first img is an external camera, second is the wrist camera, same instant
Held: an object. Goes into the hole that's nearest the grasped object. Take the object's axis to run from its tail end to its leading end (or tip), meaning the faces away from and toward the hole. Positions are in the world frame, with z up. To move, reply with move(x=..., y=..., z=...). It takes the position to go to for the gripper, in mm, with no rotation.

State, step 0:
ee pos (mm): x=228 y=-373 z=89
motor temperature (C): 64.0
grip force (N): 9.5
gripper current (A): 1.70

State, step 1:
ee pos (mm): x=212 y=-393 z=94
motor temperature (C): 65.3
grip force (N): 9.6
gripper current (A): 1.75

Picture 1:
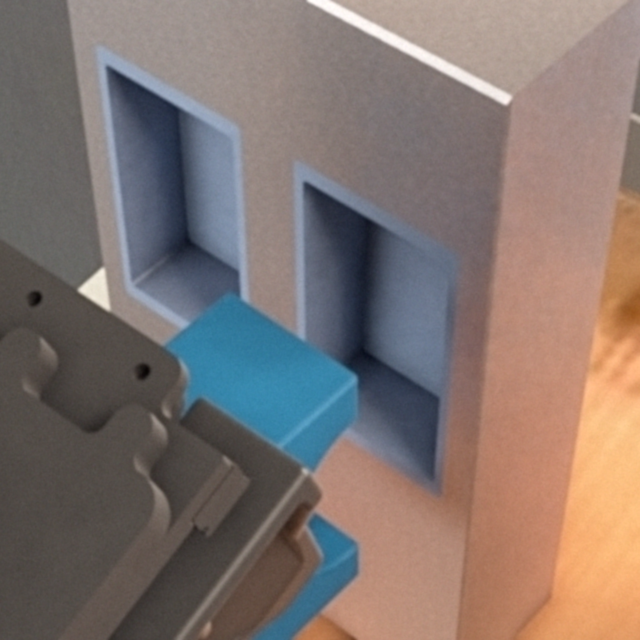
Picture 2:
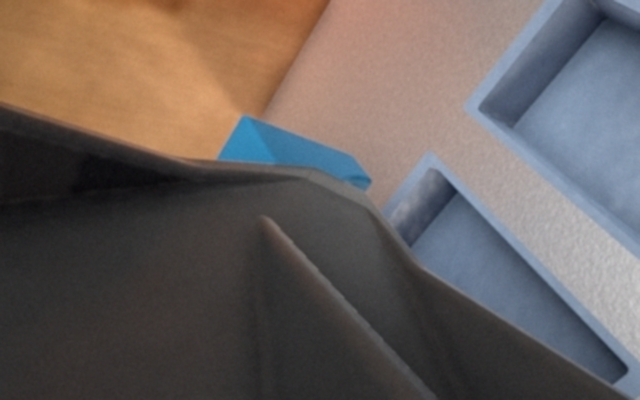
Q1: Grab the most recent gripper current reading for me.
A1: 1.75 A
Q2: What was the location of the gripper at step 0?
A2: x=228 y=-373 z=89
